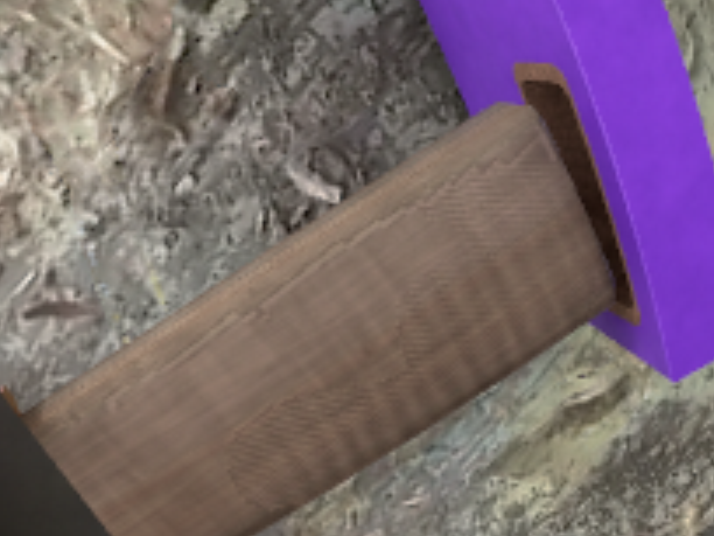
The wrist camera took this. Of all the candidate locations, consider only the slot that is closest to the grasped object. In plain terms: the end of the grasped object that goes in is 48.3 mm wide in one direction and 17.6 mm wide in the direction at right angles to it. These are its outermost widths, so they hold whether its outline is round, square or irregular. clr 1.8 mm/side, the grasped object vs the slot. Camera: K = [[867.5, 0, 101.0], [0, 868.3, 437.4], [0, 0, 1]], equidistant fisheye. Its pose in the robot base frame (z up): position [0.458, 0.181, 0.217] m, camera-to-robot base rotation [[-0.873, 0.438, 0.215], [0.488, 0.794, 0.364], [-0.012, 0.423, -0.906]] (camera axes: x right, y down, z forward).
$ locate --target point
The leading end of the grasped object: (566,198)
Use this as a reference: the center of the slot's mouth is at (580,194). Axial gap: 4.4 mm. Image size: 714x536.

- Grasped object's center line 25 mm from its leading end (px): (474,259)
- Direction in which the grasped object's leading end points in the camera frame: [0.82, -0.53, -0.22]
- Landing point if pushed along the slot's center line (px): (582,190)
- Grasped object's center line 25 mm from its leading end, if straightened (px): (467,248)

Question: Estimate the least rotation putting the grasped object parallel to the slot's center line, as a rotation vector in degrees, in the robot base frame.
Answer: [0, 2, -6]

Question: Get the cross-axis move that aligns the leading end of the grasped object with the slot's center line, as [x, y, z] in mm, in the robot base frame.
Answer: [0.0, 1.2, -1.8]

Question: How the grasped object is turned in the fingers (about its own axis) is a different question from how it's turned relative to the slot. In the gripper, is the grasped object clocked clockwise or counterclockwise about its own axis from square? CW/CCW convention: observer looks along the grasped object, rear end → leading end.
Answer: Clockwise

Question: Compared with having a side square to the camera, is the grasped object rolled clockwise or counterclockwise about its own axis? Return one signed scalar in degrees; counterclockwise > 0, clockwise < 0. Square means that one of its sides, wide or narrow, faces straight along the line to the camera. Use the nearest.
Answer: -25

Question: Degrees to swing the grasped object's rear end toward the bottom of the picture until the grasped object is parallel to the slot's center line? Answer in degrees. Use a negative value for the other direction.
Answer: -6

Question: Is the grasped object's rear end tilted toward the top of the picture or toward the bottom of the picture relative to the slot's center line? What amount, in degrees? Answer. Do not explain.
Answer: Down, 6 degrees

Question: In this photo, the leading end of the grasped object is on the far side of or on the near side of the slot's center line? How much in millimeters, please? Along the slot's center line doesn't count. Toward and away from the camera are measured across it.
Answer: Near side, 2.1 mm
